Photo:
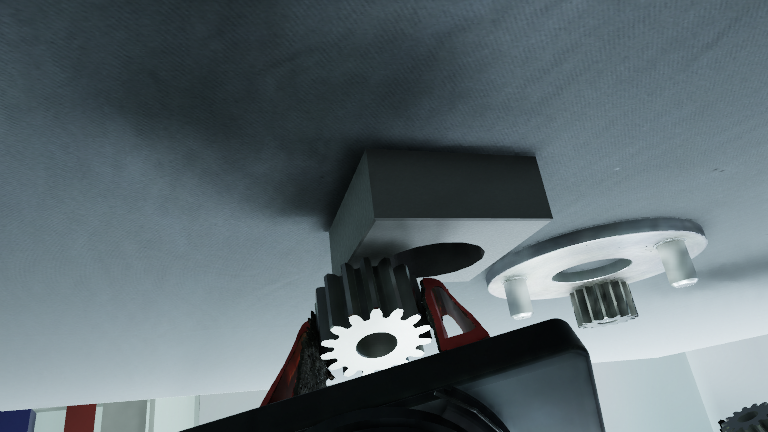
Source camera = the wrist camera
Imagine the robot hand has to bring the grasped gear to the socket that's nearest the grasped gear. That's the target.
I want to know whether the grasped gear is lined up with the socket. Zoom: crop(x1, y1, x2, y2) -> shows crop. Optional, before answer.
crop(170, 52, 550, 432)
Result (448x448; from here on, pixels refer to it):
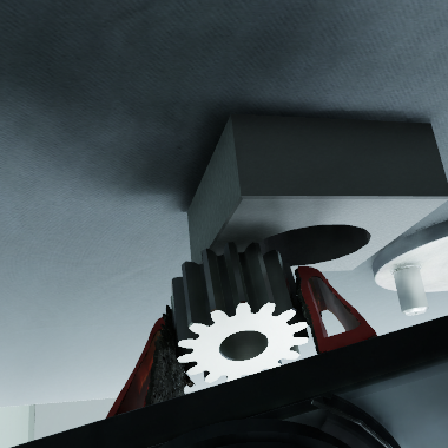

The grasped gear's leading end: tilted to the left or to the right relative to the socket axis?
left

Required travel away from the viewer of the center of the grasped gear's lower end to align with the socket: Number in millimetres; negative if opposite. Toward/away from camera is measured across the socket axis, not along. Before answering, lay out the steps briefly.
Leading end at [231, 284], socket at [309, 247]
Gap along the axis ≈ 10.6 mm
Pushed straight in, it lands at [228, 255]
Its miss has a component of 2.5 px toward the viewer
Scale that way ≈ 0.87 px/mm
Offset = 2.5 / 0.87 = 2.9 mm
Answer: 2.9

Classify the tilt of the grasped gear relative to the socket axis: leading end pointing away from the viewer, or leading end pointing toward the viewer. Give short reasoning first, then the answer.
If it were straight, the grasped gear would be seen about 75° from end-on
It's seen about 49° from end-on
Its rear end leans 75 - 49 = 26° toward the viewer, so its leading end points away from the viewer
Answer: away
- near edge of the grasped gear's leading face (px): [219, 243]
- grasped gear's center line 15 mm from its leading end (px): [238, 319]
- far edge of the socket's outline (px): [308, 264]
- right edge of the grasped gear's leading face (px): [291, 272]
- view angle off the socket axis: 72°
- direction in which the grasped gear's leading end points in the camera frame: [-0.18, -0.63, 0.75]
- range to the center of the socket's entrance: 21.0 cm
